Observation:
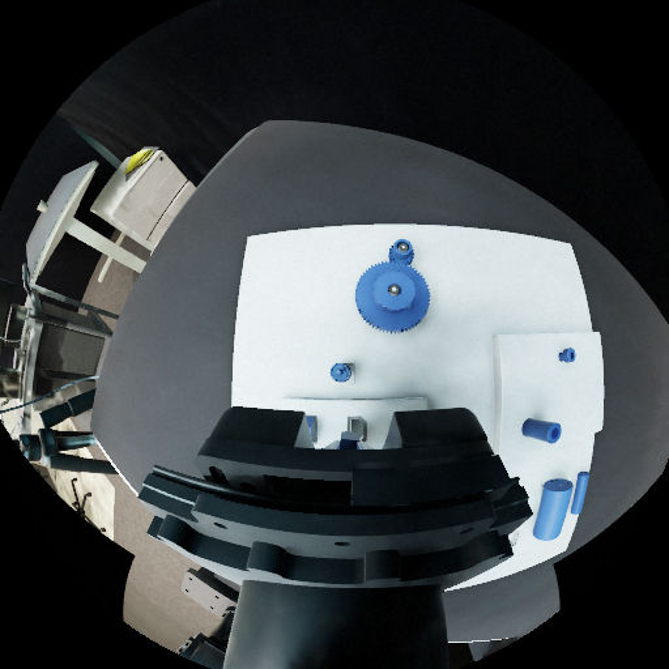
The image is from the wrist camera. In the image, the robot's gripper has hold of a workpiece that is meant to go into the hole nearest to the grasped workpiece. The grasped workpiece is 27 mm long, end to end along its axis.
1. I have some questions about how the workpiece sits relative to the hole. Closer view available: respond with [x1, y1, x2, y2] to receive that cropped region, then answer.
[270, 330, 410, 470]
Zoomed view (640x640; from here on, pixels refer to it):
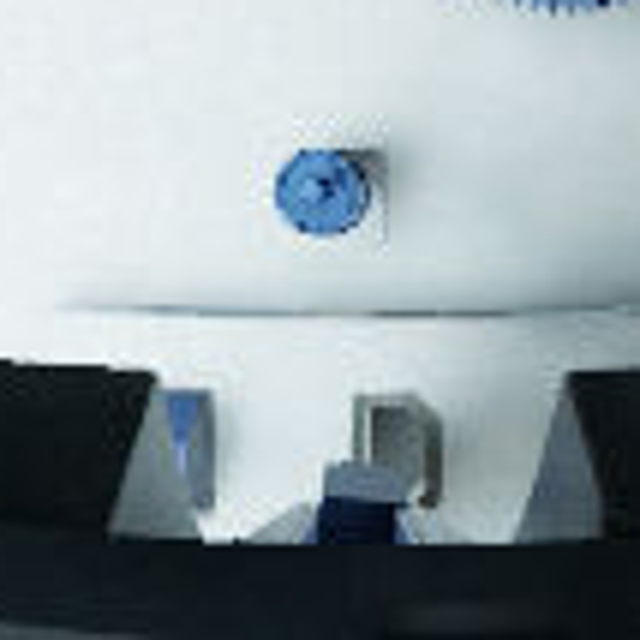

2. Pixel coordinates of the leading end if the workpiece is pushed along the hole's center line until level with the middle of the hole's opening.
[362, 494]

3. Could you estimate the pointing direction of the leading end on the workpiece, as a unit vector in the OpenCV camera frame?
[0.06, 0.12, 0.99]

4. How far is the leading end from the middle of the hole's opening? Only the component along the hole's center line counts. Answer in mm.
Unclear when looking along the axis: roughly 0 to 17 mm. A look from the side would settle it.

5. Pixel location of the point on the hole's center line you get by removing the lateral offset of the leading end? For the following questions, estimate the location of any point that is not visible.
[392, 475]

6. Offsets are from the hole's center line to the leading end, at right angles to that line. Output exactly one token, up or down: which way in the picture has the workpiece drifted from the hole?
down

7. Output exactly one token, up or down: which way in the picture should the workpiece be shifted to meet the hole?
up

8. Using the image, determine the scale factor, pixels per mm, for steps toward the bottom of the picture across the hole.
5.7

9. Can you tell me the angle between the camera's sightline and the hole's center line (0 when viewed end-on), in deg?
12°

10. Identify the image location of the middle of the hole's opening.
[396, 460]

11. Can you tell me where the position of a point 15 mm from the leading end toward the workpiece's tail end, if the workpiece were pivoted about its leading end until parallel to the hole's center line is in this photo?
[349, 535]

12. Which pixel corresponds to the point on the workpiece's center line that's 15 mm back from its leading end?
[356, 541]

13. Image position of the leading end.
[357, 510]

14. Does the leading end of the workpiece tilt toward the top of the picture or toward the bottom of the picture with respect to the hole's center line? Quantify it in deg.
Up, 4°

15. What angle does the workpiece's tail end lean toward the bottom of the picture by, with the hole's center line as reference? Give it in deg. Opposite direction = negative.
4
